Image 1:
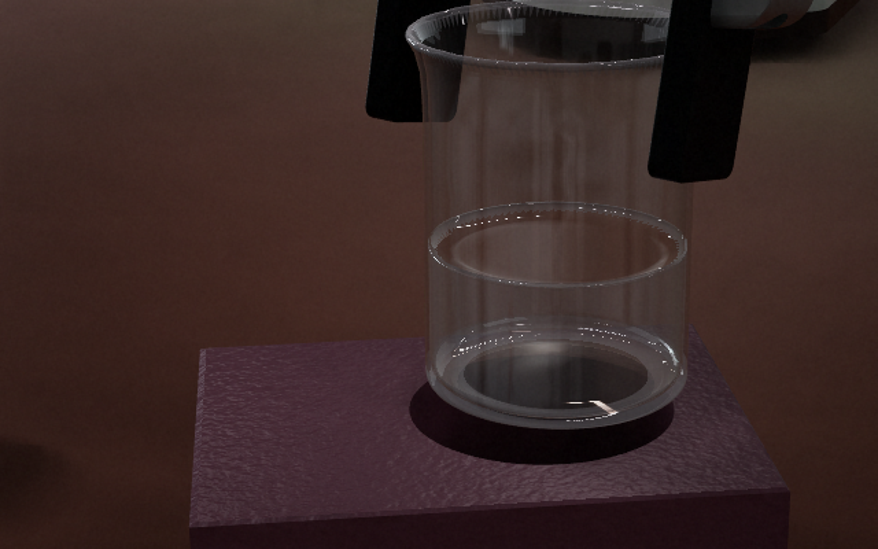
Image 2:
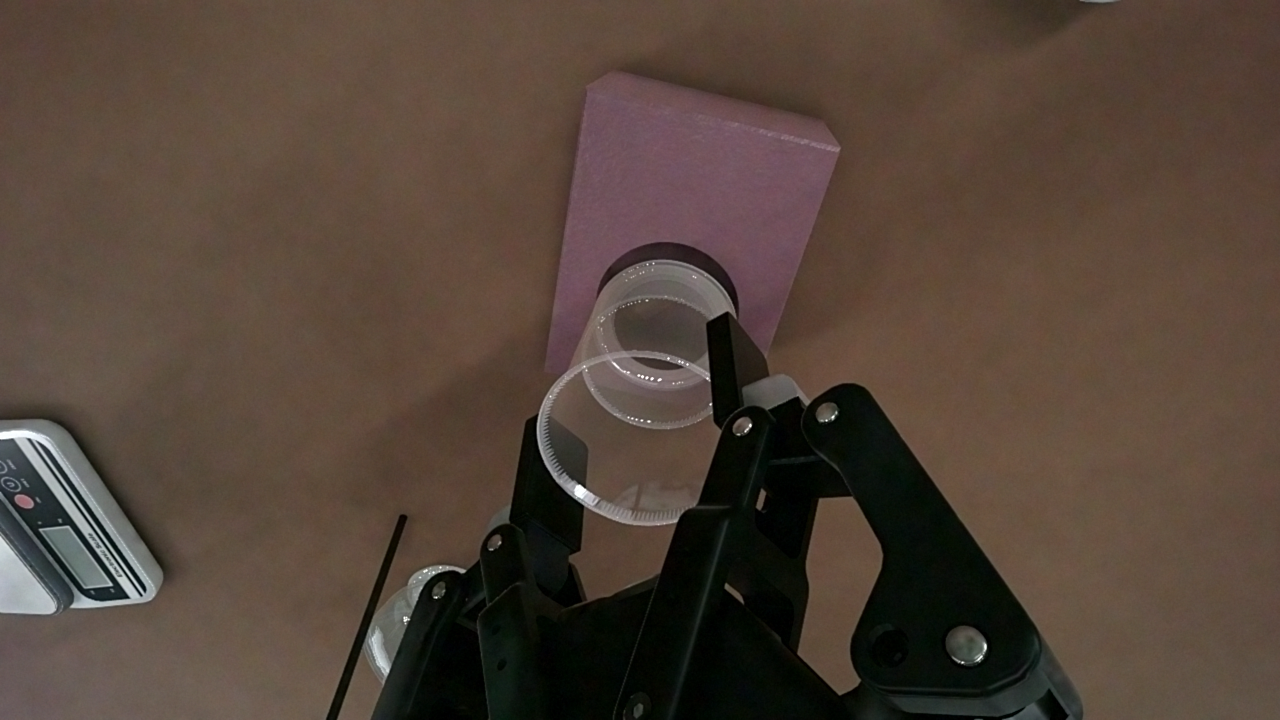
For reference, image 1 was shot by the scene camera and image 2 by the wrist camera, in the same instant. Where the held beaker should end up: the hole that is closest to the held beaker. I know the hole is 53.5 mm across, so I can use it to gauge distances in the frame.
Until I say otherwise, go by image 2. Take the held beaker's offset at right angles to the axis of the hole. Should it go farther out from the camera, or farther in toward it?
Farther in toward the camera, 3.0 mm.
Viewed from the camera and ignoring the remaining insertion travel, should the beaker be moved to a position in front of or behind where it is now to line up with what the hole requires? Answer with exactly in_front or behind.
in_front
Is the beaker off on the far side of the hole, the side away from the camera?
Yes
